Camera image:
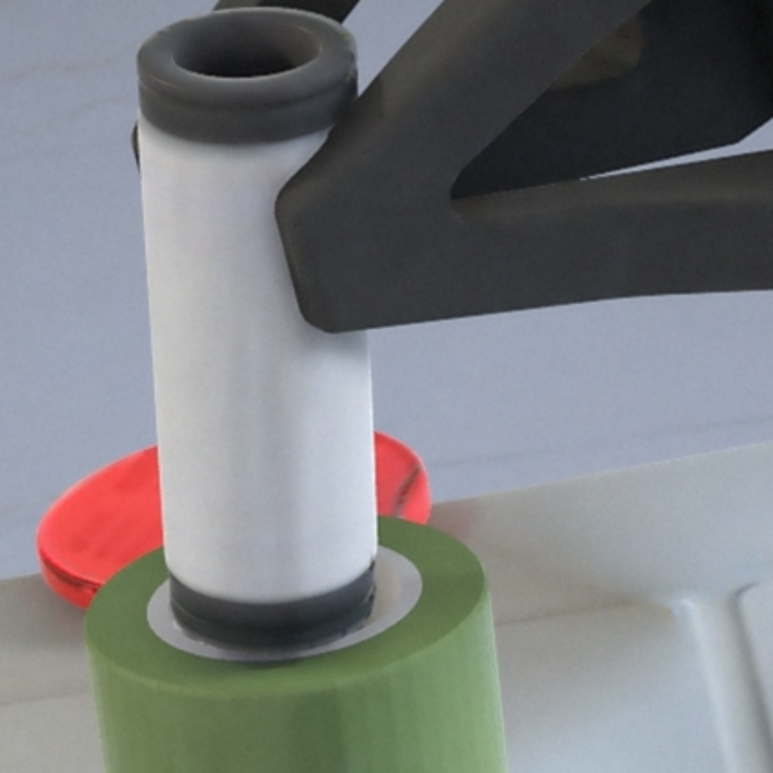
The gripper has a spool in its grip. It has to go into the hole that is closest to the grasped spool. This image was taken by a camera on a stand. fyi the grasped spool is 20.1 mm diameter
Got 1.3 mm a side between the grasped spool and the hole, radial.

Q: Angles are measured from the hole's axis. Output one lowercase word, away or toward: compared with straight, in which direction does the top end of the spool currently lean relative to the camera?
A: toward
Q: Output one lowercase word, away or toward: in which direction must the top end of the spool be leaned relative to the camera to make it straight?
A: away
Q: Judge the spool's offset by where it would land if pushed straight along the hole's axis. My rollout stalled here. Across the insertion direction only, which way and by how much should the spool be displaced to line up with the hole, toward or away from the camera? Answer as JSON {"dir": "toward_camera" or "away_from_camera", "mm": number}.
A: {"dir": "away_from_camera", "mm": 5.5}
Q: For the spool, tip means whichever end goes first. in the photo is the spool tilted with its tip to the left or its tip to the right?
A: left
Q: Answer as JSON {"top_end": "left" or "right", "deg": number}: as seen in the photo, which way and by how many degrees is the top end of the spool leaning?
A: {"top_end": "right", "deg": 3.9}
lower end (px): (273, 604)
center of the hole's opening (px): (284, 597)
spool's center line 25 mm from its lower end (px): (261, 369)
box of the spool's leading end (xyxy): [170, 554, 376, 656]
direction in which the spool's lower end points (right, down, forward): [0.07, 0.85, 0.51]
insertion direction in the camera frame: [0.14, 0.88, 0.45]
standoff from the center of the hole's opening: 2.0 mm
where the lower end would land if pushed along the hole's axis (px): (275, 623)
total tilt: 5.4°
